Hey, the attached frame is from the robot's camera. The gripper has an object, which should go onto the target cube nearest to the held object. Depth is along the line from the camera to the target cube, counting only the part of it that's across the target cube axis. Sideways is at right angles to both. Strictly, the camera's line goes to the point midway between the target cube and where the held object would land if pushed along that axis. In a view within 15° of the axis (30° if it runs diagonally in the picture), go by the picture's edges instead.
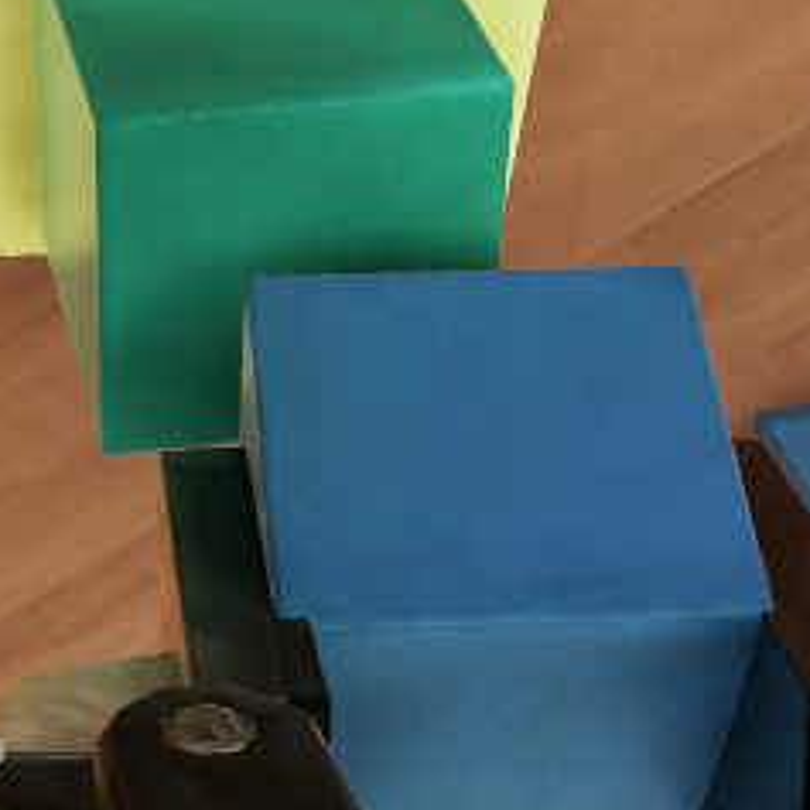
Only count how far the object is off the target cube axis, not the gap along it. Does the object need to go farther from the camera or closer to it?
Closer to the camera, by 9 mm.

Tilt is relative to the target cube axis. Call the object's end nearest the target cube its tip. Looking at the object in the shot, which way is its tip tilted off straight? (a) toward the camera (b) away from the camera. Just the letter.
a

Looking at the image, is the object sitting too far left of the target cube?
No

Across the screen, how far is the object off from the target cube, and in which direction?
5 mm to the right

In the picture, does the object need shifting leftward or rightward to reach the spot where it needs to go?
It needs shifting leftward.

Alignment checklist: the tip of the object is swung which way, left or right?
right
